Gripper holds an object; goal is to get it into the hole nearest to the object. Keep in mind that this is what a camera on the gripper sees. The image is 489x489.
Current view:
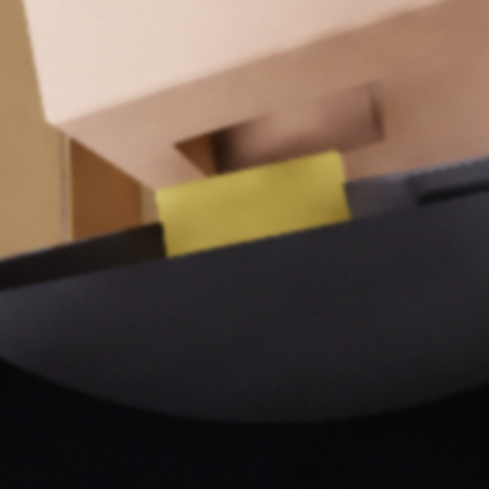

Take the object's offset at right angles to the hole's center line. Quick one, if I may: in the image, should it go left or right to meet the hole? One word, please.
right
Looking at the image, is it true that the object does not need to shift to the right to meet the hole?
No
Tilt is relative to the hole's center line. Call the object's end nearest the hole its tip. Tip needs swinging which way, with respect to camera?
Away from the camera.
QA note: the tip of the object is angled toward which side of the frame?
Right
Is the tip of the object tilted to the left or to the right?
The tip is tilted to the right.
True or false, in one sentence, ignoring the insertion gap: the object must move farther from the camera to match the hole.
False, it must not move farther from the camera.
